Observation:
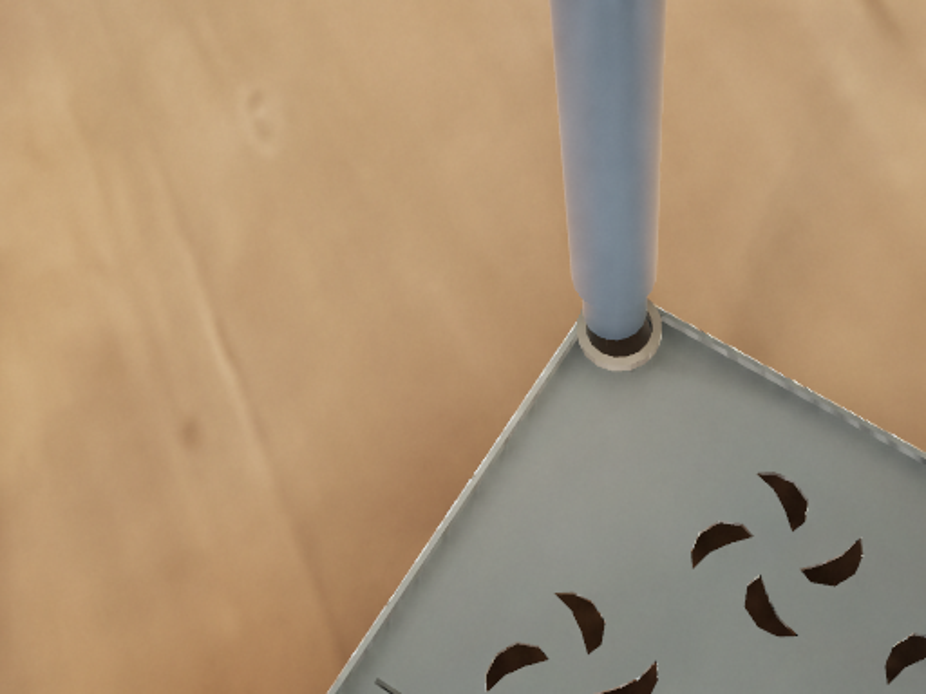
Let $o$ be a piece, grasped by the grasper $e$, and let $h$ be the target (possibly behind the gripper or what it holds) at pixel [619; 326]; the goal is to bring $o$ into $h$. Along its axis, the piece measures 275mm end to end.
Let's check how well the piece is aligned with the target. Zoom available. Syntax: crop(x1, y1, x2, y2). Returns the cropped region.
crop(490, 190, 700, 400)
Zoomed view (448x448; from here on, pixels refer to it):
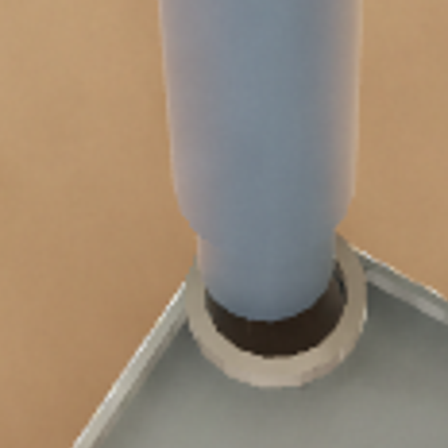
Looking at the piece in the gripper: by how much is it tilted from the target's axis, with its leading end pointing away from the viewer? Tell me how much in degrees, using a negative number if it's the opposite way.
-0.3
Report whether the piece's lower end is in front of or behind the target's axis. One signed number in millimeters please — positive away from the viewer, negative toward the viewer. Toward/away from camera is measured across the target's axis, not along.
3
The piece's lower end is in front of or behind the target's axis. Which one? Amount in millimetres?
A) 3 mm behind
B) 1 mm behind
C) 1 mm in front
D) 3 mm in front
A
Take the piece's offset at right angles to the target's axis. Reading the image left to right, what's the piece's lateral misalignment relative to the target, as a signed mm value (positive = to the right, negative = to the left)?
-1 mm
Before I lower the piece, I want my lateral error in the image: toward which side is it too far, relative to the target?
The left.
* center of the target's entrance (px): (275, 292)
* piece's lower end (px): (266, 258)
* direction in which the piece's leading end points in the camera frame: [0.10, 0.38, 0.92]
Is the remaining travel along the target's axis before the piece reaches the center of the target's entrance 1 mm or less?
yes
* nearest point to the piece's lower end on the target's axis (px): (275, 290)
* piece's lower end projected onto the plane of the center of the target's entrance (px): (266, 260)
